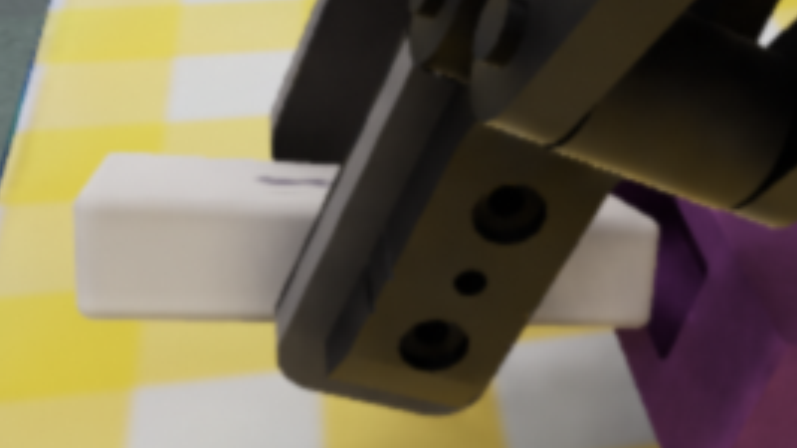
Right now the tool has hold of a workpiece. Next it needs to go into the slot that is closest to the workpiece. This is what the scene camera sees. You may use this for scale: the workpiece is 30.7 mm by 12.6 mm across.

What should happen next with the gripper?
Swing the workpiece's back end 7.1° up in the image and 5.9° closer to the camera, pivoting on its leading end. Roll it 23.2° clockwise, as seen from its back end. Shift the workpiece 1.8 mm up in the image and 1.5 mm closer to the camera. Then slide it straight in.

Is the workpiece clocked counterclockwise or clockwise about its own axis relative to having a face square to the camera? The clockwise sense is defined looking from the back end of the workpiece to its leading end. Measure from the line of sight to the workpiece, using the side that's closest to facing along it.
Clockwise

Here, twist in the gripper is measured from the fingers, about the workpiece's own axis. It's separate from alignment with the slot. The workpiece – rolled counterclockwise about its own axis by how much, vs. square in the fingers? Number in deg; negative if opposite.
24.9

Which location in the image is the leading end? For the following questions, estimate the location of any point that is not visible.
(618, 247)

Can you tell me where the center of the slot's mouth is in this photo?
(647, 237)

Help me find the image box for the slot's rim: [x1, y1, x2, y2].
[597, 121, 710, 366]

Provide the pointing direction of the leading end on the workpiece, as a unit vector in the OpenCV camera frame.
[0.95, 0.00, 0.32]

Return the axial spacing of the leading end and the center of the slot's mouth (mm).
3.0

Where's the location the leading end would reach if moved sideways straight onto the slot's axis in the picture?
(625, 233)

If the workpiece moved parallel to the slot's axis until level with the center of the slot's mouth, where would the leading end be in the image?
(640, 251)

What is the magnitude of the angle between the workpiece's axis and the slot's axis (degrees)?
9.3
